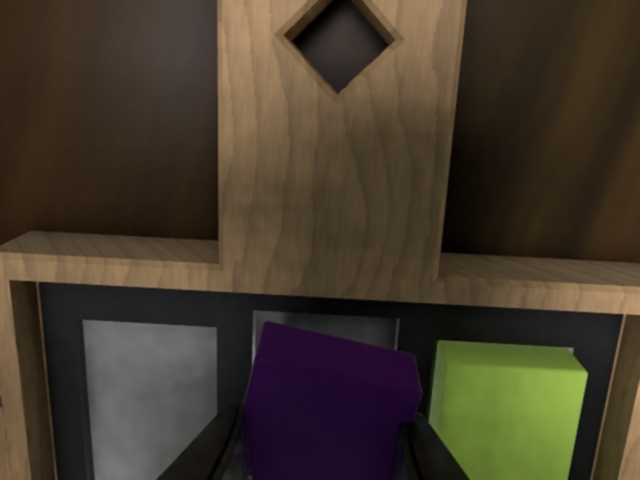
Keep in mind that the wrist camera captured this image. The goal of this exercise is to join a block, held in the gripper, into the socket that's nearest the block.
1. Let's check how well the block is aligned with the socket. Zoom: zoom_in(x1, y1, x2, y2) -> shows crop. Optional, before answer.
zoom_in(150, 150, 480, 480)
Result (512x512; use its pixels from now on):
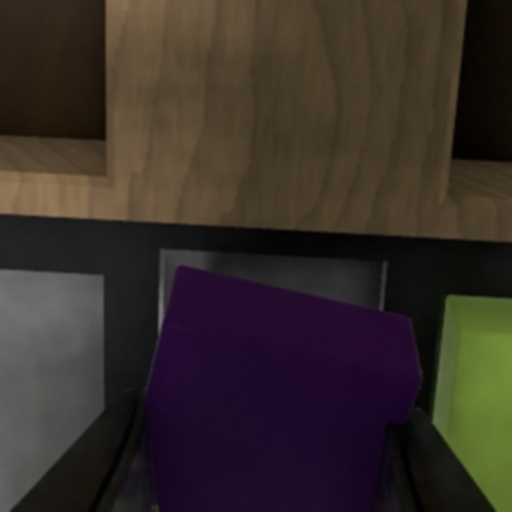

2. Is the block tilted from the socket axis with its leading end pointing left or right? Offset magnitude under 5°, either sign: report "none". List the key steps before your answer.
Leading end at (266,382)
10 mm back along its center line: (263,443)
If it were straight, that would be at (263,431)
The difference has a component of 1.3 px right
At about 9.32 px/mm, that's 1.3 / 9.32 = 0.1 mm
Its rear end leans asin(0.1 / 10) = 1° that way, so its leading end points left
Answer: none

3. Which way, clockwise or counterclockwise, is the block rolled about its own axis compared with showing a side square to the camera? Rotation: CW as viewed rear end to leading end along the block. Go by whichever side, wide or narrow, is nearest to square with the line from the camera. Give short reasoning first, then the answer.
Across its leading end, its midline runs from (153,357) to (377,406)
Square to the camera, that would run from (151,375) to (382,388)
So it's rolled about 12° clockwise
Answer: clockwise

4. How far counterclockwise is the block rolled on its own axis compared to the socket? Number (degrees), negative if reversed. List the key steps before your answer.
Across its leading end, its midline runs from (153,357) to (377,406)
Matched to the socket, that would run from (151,376) to (382,388)
So it's rolled about 12° clockwise
Answer: -12

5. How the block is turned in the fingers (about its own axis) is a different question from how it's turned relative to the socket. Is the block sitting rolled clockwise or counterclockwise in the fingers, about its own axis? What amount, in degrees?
clockwise, 12°

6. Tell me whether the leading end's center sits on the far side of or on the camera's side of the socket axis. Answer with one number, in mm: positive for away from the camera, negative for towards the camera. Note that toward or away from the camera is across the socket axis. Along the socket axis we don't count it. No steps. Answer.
-4.6

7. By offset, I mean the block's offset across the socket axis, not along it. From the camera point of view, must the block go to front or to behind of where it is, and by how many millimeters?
To behind, 4.6 mm

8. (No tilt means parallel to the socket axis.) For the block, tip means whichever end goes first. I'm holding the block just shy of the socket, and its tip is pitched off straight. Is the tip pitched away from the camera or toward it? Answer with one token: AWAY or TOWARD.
TOWARD

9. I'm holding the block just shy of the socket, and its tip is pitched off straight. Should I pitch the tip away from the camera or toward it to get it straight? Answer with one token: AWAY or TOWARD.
AWAY

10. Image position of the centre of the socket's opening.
(267,357)

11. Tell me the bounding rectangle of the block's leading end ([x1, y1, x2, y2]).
[132, 260, 412, 489]

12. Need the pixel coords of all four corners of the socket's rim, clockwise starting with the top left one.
(158,248), (388,260), (370,459), (156,446)

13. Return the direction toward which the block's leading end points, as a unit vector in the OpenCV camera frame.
[0.04, -0.41, 0.91]

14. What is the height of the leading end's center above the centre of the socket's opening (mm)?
13.9 mm

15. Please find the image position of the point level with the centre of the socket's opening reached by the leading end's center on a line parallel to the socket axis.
(270,326)

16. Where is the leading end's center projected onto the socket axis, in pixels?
(263,416)
